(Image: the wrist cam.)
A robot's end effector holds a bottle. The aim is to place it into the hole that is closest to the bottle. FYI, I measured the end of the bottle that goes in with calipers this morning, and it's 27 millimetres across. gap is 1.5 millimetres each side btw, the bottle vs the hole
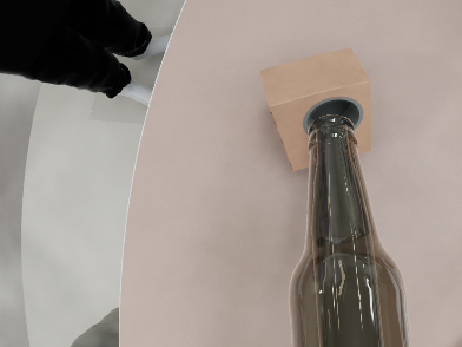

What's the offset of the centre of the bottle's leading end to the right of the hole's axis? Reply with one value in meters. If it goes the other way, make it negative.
-0.003

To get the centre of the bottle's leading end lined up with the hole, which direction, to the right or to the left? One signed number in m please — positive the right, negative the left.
0.003

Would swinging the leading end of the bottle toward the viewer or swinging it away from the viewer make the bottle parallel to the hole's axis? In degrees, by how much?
away, 2°

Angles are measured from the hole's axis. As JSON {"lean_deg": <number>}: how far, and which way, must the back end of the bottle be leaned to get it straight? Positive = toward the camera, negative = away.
{"lean_deg": 2}

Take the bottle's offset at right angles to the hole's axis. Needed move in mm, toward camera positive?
1 mm

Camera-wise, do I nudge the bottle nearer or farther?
nearer

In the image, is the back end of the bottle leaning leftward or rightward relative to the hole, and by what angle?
Leftward, 11°

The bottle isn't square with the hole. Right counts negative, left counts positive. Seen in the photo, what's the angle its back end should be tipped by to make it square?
-11°

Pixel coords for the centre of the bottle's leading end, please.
(331, 128)

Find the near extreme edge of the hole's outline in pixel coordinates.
(326, 101)

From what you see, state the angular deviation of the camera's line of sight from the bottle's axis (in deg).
50°

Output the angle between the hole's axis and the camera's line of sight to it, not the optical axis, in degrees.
46°

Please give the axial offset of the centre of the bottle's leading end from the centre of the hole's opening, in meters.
0.004 m

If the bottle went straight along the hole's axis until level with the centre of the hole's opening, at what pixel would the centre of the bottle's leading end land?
(329, 123)

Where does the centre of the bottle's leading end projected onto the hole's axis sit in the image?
(335, 124)
